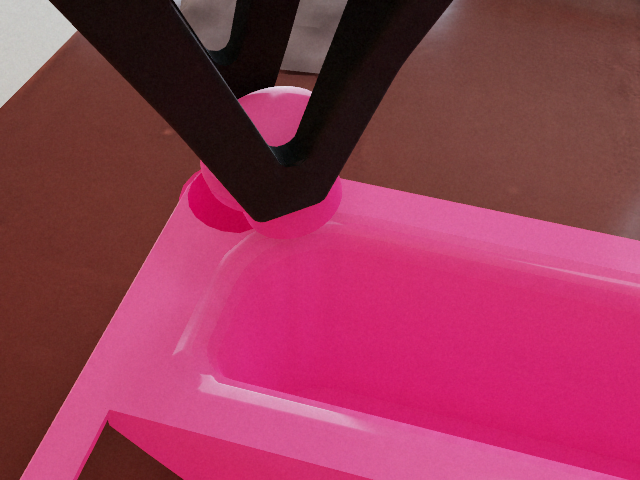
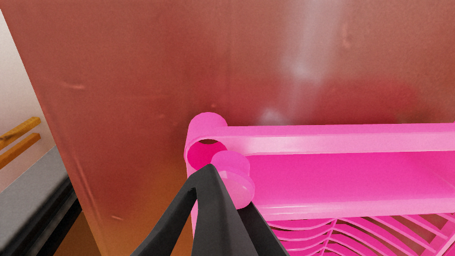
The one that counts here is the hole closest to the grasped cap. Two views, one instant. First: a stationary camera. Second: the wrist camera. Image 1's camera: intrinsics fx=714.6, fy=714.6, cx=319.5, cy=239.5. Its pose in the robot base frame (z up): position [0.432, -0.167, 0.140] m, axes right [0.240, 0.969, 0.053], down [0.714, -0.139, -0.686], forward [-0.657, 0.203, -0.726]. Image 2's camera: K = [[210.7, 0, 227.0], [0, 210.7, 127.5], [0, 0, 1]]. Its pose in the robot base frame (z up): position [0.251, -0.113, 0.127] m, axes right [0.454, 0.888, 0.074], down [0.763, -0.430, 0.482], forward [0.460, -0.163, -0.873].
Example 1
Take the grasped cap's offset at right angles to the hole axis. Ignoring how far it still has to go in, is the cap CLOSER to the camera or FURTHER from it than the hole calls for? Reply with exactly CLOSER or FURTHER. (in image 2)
FURTHER

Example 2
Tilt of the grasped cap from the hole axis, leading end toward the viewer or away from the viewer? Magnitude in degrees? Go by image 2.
toward, 11°

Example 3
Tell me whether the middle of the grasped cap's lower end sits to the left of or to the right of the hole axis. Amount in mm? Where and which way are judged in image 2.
right, 13 mm

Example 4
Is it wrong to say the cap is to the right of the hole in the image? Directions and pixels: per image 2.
No

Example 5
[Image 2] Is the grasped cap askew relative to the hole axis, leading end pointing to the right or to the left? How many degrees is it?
right, 15°

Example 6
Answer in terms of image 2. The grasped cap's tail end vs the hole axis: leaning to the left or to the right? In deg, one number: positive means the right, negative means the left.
-15

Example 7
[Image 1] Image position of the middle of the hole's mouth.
(241, 195)

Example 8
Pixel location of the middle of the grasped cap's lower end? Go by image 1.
(293, 197)

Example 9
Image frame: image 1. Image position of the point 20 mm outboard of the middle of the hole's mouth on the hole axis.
(238, 124)

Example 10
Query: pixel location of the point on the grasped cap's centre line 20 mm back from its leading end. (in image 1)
(266, 134)

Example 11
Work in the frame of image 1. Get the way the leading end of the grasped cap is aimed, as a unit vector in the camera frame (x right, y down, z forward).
[0.23, 0.57, 0.79]

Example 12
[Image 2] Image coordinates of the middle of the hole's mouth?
(208, 156)

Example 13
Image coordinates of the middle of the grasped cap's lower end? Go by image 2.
(230, 164)

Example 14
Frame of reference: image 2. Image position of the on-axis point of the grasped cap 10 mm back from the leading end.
(227, 178)

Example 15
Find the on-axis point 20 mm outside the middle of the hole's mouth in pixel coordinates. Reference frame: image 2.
(207, 180)

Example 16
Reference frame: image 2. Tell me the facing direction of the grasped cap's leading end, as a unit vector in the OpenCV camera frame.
[0.18, -0.63, 0.76]

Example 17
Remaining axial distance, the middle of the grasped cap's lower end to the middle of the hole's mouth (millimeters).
5 mm

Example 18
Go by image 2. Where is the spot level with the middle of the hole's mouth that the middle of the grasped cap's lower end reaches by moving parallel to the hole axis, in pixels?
(229, 159)

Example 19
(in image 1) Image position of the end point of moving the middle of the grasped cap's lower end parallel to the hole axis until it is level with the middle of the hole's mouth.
(292, 213)

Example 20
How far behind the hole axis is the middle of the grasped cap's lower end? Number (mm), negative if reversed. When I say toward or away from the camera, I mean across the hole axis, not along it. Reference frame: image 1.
-6

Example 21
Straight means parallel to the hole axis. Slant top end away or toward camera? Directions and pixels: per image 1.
away

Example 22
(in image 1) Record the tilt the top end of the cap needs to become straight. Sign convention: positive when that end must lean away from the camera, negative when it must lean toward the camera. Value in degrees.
7°
